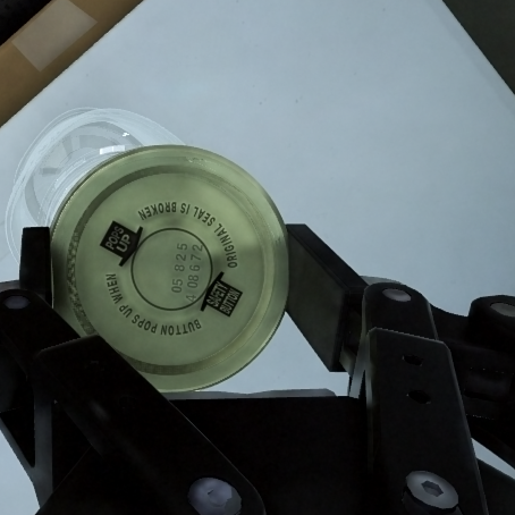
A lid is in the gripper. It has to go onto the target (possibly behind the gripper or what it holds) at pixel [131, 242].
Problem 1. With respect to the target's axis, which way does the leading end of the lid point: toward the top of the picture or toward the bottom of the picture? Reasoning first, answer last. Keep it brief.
Leading end at (162, 263)
10 mm back along its center line: (170, 269)
If it were straight, that would be at (170, 273)
The difference has a component of 3.5 px toward the top of the picture
At about 3.74 px/mm, that's 3.5 / 3.74 = 0.9 mm
Its rear end leans asin(0.9 / 10) = 5° that way, so its leading end points toward the bottom of the picture
Answer: Down
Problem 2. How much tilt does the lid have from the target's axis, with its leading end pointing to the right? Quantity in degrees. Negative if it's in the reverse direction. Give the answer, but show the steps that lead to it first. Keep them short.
Leading end at (162, 263)
10 mm back along its center line: (170, 269)
If it were straight, that would be at (170, 273)
The difference has a component of 0.3 px to the right
At about 3.79 px/mm, that's 0.3 / 3.79 = 0.1 mm
Its rear end leans asin(0.1 / 10) = 1° that way, so its leading end points to the left
Answer: -1
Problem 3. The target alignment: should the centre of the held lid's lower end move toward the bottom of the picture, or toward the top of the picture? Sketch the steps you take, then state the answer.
Leading end at (162, 263), target at (131, 242)
Gap along the axis ≈ 34.8 mm
Pushed straight on, it lands at (140, 236)
Its miss has a component of 5.3 px toward the top of the picture
Scale that way ≈ 2.92 px/mm
Offset = 5.3 / 2.92 = 1.8 mm
Answer: Down
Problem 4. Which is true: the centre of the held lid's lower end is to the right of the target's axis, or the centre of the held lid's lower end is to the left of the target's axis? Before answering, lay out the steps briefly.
Leading end at (162, 263), target at (131, 242)
Gap along the axis ≈ 34.8 mm
Pushed straight on, it lands at (140, 236)
Its miss has a component of 8.9 px to the right
Scale that way ≈ 2.95 px/mm
Offset = 8.9 / 2.95 = 3.0 mm
Answer: Right
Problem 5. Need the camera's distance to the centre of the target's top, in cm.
20.4 cm
